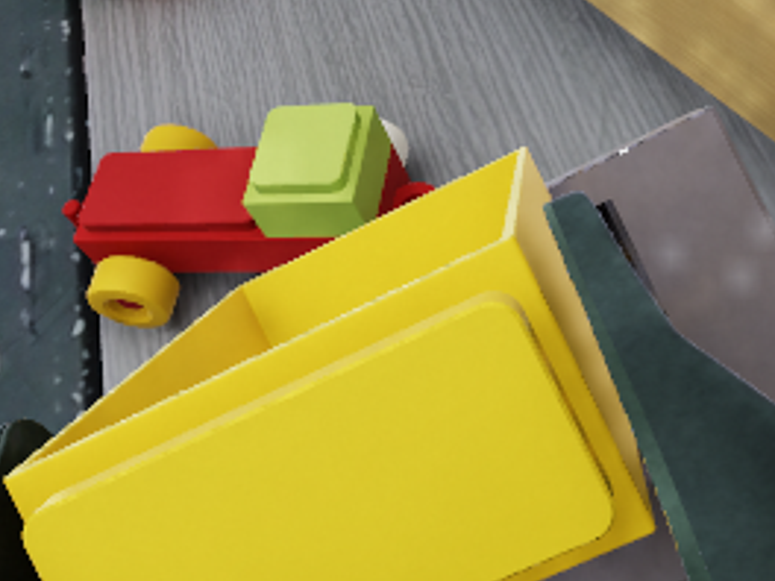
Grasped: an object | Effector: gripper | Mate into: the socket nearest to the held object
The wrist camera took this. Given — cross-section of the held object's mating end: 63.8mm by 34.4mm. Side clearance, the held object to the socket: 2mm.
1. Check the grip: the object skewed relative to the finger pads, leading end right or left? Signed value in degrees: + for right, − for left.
-1
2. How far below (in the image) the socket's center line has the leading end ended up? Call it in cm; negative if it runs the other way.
-1.3
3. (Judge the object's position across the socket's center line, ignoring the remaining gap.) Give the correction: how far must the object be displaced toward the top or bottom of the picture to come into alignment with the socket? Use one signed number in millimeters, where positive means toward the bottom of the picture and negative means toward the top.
+13 mm
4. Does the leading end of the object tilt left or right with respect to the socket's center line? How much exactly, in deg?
right, 3 degrees
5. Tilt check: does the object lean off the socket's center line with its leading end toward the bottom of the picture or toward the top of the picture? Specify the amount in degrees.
up, 6 degrees
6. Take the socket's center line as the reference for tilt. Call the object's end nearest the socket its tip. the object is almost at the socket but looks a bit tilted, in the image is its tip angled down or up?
its tip is angled up.
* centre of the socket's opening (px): (502, 357)
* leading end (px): (416, 297)
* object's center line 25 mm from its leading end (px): (400, 330)
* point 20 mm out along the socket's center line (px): (504, 376)
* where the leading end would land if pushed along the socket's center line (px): (420, 291)
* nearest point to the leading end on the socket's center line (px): (503, 368)
